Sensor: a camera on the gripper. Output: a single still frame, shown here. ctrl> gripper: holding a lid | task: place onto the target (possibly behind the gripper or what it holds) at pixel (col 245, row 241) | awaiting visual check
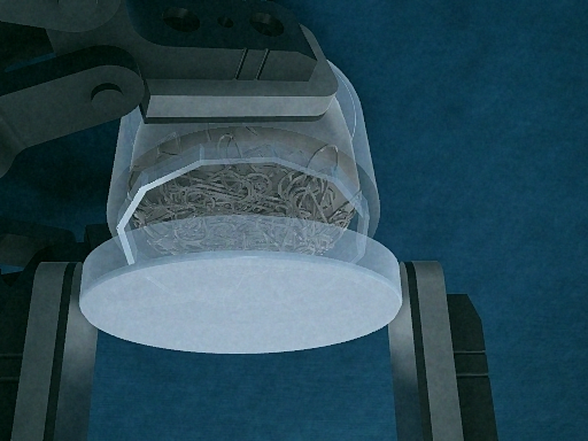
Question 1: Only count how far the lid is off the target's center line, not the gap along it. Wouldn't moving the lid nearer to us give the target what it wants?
No
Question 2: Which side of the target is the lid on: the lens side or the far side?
the lens side
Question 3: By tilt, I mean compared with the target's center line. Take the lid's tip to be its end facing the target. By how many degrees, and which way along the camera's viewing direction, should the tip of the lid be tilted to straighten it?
13° away from the camera
